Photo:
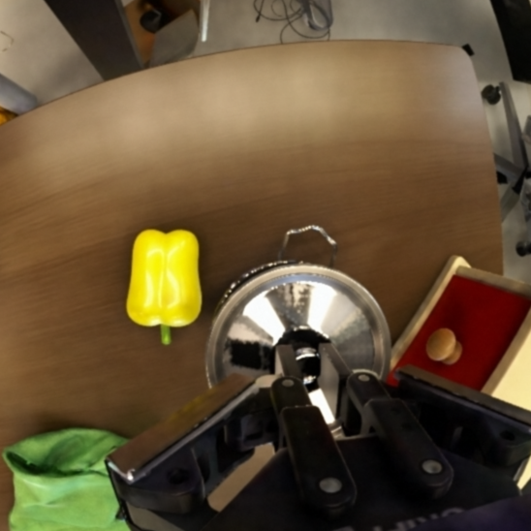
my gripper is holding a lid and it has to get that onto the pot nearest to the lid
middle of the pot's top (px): (288, 338)
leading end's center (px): (301, 360)
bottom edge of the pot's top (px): (284, 404)
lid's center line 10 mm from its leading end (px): (305, 365)
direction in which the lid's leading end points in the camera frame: [-0.02, -0.07, 1.00]
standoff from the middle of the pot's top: 43.9 mm
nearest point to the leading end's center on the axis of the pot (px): (309, 369)
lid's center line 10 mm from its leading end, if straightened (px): (307, 368)
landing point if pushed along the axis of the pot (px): (281, 330)
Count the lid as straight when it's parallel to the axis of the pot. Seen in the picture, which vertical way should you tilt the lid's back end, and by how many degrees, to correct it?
Down, 11°
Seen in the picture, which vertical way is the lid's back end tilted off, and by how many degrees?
Up, 11°
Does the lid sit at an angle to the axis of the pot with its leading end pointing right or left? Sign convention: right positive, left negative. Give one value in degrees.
7
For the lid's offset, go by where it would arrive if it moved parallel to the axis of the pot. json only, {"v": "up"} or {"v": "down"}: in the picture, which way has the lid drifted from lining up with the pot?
{"v": "up"}
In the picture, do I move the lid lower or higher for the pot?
Move it lower in the picture.
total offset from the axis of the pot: 7.5 mm
